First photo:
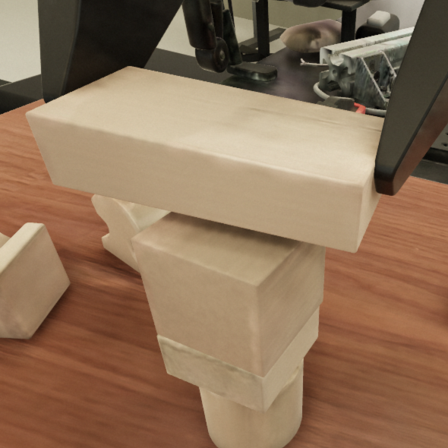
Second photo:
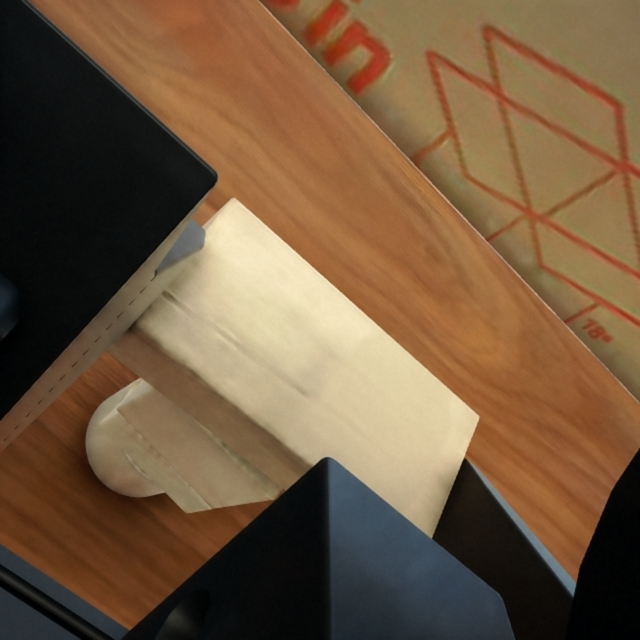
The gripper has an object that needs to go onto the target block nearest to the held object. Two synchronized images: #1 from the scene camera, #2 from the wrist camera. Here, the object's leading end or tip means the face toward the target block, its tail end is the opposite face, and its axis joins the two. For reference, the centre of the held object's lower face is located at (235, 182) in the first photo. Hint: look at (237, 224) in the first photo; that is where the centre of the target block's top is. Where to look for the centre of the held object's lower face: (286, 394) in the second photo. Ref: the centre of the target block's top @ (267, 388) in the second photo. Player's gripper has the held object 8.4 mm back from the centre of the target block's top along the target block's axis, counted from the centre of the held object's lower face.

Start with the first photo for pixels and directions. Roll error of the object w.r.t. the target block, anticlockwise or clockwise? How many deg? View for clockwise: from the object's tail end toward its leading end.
anticlockwise, 8°
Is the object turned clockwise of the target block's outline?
No.
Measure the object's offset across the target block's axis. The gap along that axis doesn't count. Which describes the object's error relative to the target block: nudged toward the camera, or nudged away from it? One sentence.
It's nudged away from the camera.
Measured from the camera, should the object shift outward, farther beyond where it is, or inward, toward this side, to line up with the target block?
Inward
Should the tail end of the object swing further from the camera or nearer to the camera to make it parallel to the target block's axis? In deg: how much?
further, 1°
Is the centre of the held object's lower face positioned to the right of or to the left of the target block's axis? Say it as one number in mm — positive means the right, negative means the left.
0.4
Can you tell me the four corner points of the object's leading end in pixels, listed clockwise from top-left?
(52, 185), (143, 127), (388, 180), (355, 255)
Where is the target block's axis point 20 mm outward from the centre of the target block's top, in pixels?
(228, 136)
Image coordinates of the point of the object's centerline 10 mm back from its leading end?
(230, 137)
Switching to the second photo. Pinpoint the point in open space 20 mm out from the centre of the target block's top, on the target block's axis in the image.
(323, 364)
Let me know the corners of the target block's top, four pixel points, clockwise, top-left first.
(259, 281), (359, 391), (276, 503), (160, 384)
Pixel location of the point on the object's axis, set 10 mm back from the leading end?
(316, 382)
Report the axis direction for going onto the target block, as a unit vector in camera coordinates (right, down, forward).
[-0.53, 0.27, 0.81]
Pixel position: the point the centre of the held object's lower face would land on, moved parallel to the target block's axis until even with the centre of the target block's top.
(264, 403)
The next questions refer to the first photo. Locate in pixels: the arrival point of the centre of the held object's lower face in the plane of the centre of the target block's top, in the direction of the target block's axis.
(238, 216)
